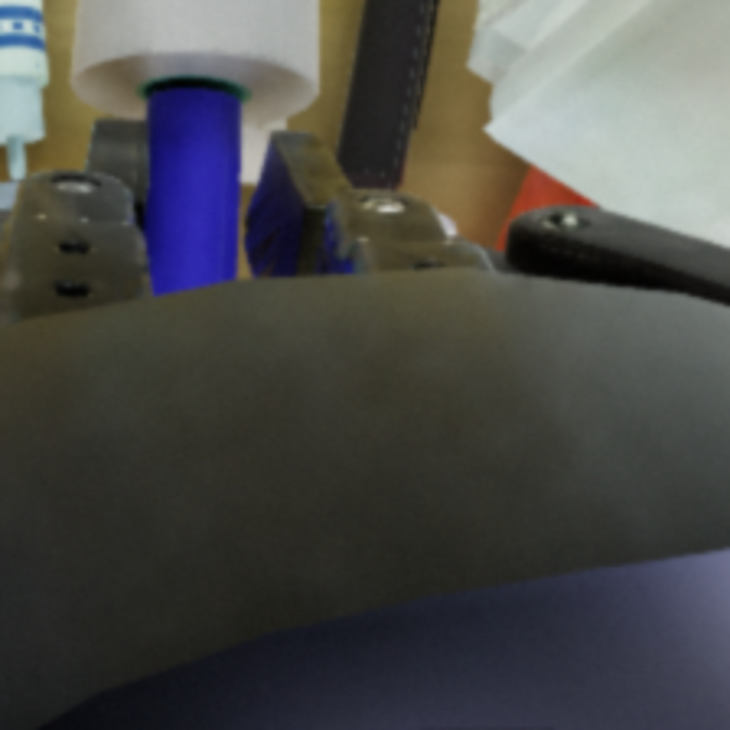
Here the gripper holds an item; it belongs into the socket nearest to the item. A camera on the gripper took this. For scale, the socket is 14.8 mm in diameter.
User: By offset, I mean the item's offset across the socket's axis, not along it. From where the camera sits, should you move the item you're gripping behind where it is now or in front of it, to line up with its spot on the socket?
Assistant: Behind
